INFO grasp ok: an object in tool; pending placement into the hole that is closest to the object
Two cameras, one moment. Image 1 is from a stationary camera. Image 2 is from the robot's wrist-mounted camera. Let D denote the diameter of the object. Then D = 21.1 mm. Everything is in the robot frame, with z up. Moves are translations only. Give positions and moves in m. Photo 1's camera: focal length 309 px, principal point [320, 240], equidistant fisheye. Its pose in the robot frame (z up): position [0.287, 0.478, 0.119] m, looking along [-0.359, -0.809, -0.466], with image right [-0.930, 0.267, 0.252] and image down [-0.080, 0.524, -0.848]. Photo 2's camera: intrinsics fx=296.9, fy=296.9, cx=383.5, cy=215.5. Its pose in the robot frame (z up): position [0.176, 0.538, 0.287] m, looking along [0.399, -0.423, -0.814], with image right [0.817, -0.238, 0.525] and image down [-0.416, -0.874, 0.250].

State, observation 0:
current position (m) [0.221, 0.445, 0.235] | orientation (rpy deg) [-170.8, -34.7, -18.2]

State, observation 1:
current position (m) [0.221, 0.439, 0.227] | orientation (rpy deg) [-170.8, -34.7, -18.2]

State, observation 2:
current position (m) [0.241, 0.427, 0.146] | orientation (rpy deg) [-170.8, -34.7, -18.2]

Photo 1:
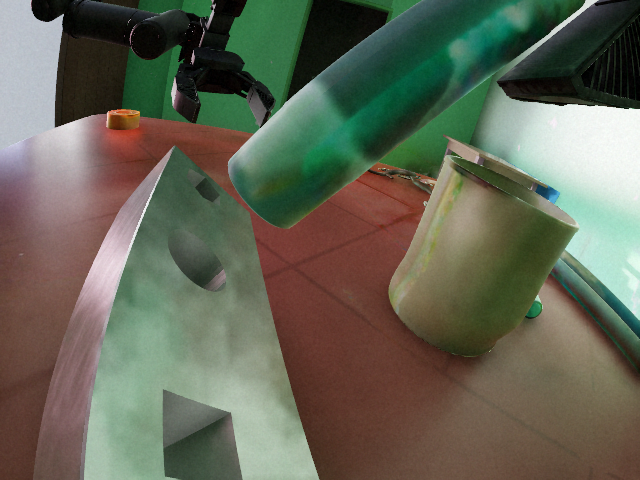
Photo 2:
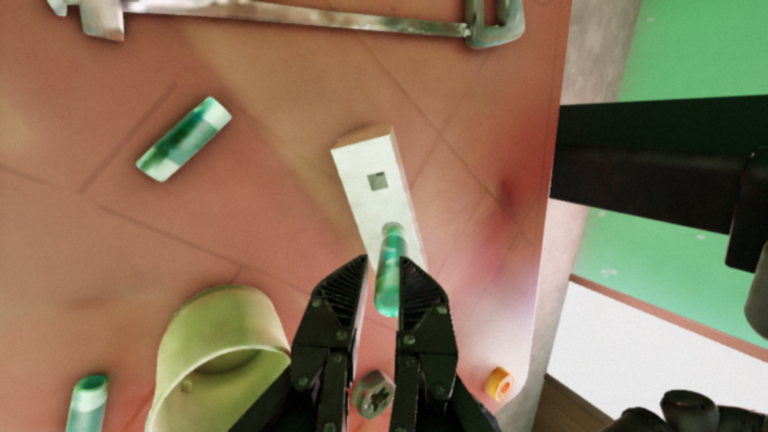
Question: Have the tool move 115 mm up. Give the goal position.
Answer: [0.241, 0.427, 0.261]
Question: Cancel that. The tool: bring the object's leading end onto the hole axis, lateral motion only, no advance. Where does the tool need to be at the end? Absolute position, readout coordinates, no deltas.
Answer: [0.236, 0.415, 0.142]
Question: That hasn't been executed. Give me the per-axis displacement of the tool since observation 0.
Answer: [0.020, -0.018, -0.089]
